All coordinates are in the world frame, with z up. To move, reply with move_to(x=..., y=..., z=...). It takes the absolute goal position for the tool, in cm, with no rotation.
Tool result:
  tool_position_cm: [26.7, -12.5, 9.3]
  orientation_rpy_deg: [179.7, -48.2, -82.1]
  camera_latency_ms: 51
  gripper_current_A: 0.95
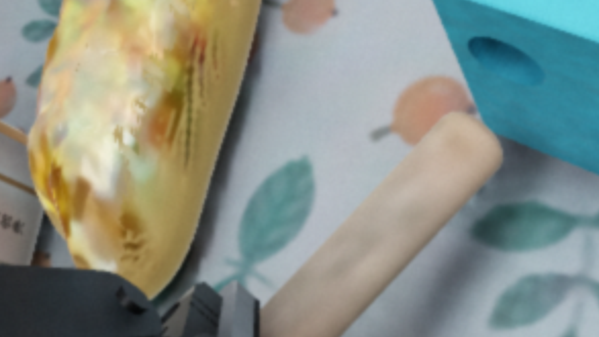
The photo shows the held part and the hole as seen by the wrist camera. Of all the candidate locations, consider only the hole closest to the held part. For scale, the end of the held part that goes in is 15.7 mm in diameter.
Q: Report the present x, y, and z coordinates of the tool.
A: [26.7, -12.5, 9.3]

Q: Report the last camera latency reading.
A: 51 ms
